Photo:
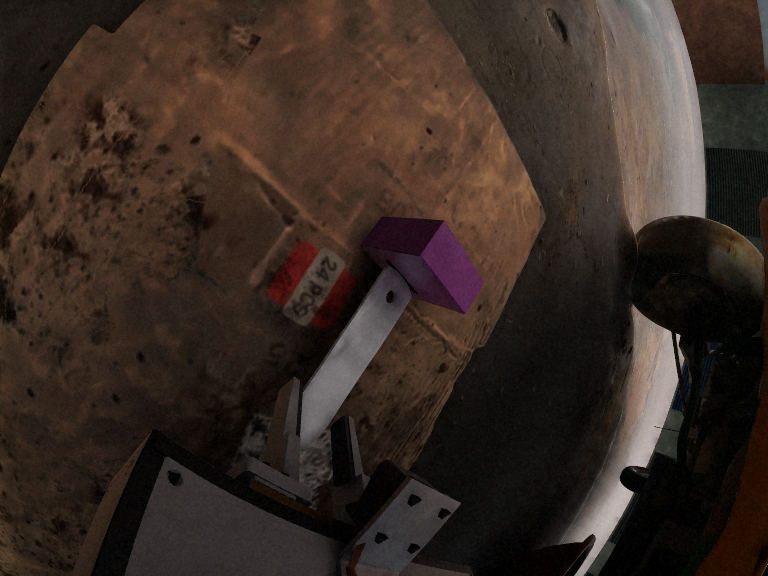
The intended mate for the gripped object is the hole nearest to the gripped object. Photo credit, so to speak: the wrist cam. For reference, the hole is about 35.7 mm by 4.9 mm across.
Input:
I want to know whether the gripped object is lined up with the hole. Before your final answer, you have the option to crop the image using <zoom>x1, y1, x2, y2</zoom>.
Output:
<zoom>280, 260, 500, 480</zoom>
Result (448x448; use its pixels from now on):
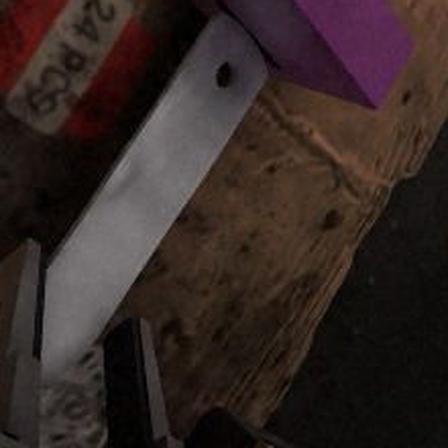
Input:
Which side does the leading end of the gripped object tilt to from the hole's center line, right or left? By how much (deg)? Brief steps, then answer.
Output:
Leading end at (249, 37)
50 mm back along its center line: (159, 172)
If it were straight, that would be at (155, 171)
The difference has a component of 3.6 px right
At about 3.46 px/mm, that's 3.6 / 3.46 = 1.0 mm
Its tail end leans asin(1.0 / 50) = 1° that way, so its leading end points left
Answer: left, 1 degree
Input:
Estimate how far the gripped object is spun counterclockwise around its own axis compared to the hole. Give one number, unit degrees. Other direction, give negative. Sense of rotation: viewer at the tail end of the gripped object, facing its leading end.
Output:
-5
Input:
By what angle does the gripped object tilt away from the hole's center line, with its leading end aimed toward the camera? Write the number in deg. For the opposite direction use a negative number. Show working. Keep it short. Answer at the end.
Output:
If it were straight, the gripped object would be seen about 73° from end-on
It's seen about 67° from end-on
Its tail end leans 73 - 67 = 6° toward the camera, so its leading end points away from the camera
Answer: -6
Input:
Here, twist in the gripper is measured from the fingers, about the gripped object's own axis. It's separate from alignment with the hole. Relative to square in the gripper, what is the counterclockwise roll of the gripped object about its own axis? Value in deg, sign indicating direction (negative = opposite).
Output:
-19
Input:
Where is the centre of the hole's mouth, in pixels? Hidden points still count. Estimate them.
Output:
(249, 35)
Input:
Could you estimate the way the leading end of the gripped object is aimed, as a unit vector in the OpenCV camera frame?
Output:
[0.53, -0.78, 0.33]
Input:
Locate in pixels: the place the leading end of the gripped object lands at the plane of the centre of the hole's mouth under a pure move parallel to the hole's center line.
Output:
(251, 34)
